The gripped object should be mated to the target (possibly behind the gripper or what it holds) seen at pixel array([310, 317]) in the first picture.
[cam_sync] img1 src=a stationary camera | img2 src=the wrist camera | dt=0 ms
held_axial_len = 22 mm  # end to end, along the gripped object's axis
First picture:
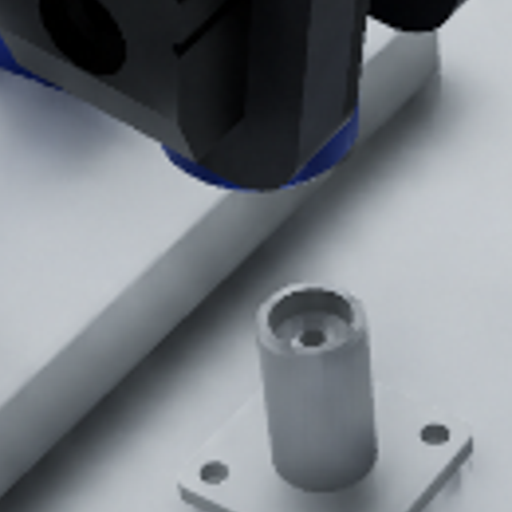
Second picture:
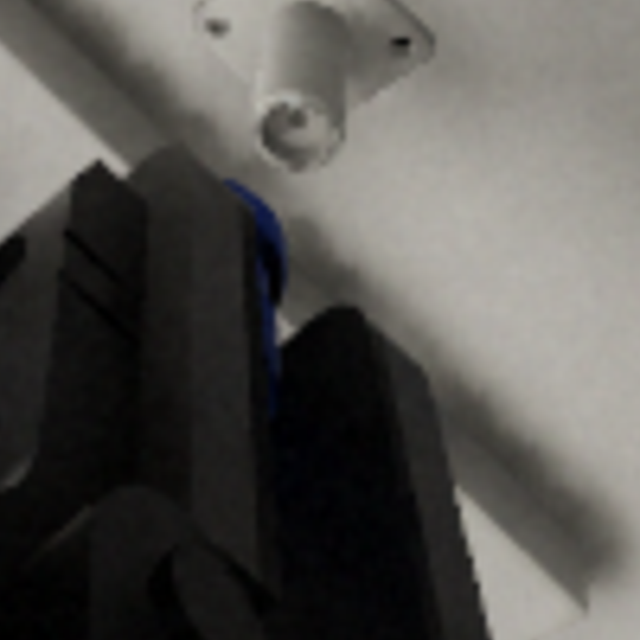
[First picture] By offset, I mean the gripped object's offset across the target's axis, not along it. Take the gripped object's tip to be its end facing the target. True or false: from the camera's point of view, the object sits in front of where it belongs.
False
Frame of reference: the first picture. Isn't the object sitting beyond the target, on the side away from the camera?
Yes
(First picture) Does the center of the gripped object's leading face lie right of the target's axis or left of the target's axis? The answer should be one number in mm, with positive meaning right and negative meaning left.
-2.3
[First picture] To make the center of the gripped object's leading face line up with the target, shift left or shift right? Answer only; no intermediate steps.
Right
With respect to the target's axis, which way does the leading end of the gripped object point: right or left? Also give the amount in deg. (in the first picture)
Left, 3°
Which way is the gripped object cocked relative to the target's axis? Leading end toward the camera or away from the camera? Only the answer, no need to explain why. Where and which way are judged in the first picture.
Away
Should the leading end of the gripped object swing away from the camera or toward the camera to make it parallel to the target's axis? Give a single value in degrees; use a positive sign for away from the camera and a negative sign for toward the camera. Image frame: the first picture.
-4
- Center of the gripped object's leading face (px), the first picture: (257, 126)
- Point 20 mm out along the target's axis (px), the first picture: (287, 99)
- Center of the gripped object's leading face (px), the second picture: (198, 245)
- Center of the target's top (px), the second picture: (295, 134)
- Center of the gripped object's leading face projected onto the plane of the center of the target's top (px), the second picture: (220, 140)
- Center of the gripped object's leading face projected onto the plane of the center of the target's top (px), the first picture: (273, 263)
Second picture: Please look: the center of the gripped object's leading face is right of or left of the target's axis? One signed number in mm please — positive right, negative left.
-6.4
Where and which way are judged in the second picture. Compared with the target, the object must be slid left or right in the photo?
Right
